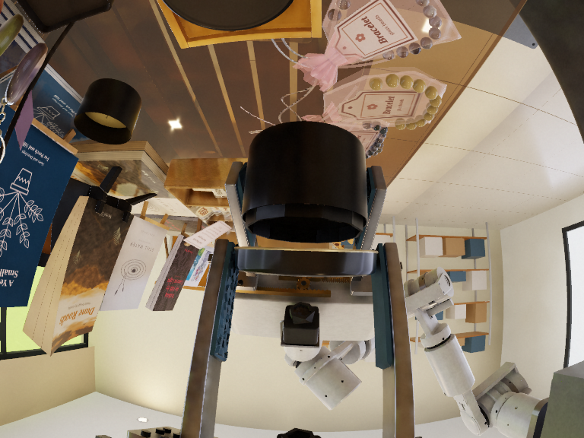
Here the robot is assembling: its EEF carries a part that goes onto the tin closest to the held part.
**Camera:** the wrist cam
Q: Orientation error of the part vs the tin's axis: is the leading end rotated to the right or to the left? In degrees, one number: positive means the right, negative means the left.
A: -1
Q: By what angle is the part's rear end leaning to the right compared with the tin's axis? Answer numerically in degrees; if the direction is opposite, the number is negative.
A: 1
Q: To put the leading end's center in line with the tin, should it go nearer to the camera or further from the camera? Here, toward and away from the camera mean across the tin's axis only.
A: Further
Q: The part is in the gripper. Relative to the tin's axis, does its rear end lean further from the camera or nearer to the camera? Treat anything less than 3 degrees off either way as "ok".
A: Further
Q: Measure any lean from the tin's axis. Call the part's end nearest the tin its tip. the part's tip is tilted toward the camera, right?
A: yes
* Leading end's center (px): [306, 250]
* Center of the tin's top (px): [303, 232]
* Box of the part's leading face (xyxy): [234, 246, 377, 252]
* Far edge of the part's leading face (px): [305, 251]
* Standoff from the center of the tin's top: 1.01 cm
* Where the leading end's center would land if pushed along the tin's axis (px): [307, 229]
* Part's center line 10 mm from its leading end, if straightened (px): [305, 271]
